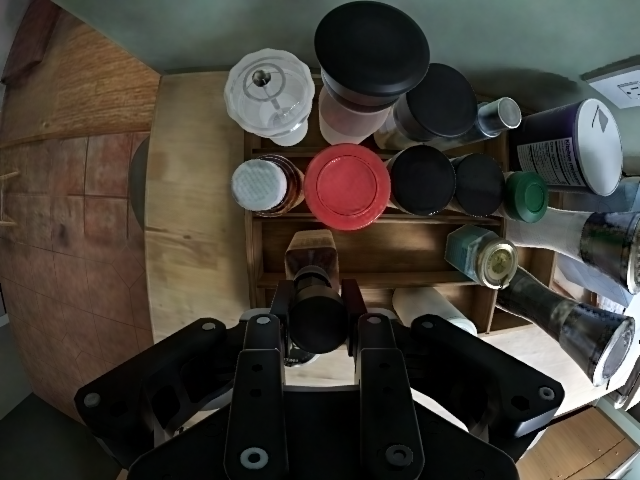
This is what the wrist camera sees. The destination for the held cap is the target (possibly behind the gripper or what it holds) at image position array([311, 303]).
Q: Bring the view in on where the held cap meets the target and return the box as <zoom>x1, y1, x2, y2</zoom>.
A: <zoom>280, 270, 390, 380</zoom>
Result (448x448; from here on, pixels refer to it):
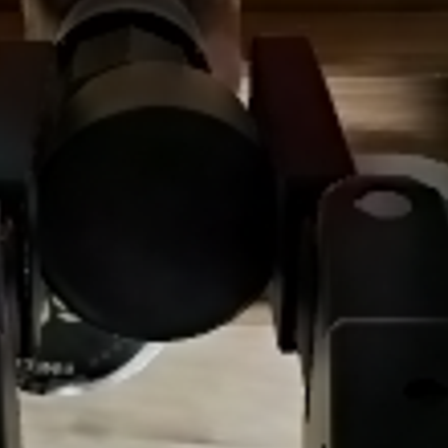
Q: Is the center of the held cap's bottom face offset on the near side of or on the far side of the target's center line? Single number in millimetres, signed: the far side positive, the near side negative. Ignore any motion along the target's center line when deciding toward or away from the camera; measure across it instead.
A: -4.4
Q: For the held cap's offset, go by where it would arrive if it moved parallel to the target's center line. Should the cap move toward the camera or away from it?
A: away
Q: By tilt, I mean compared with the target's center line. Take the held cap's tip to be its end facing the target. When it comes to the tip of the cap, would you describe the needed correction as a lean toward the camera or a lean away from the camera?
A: Toward
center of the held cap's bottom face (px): [155, 165]
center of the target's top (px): [126, 135]
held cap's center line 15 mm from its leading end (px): [156, 213]
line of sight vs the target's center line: 24 degrees
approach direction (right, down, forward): [-0.01, -0.18, 0.98]
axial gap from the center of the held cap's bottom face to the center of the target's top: 18.9 mm
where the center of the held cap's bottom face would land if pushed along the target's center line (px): [155, 106]
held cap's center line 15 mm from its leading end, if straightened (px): [155, 224]
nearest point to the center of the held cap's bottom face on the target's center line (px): [122, 197]
